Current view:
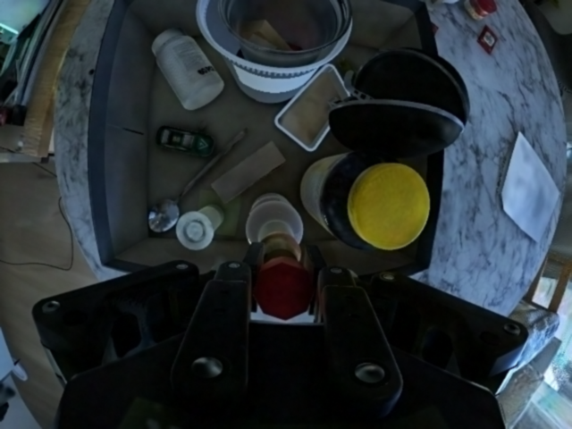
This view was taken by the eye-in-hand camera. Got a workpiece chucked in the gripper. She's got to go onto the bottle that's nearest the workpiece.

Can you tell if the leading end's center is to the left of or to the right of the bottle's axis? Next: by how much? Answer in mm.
0 mm
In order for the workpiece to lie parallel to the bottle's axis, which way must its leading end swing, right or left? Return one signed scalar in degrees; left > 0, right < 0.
2
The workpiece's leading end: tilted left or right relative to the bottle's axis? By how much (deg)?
Right, 2 degrees
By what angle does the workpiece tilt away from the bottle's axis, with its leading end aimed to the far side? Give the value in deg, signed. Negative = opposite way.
9
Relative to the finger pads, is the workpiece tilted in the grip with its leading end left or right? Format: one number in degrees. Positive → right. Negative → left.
0
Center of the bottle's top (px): (280, 265)
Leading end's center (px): (283, 282)
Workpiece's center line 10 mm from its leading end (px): (283, 289)
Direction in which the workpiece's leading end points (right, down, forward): [-0.02, -0.01, 1.00]
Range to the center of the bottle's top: 13.4 cm
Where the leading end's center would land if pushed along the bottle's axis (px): (280, 266)
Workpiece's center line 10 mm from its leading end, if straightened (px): (285, 292)
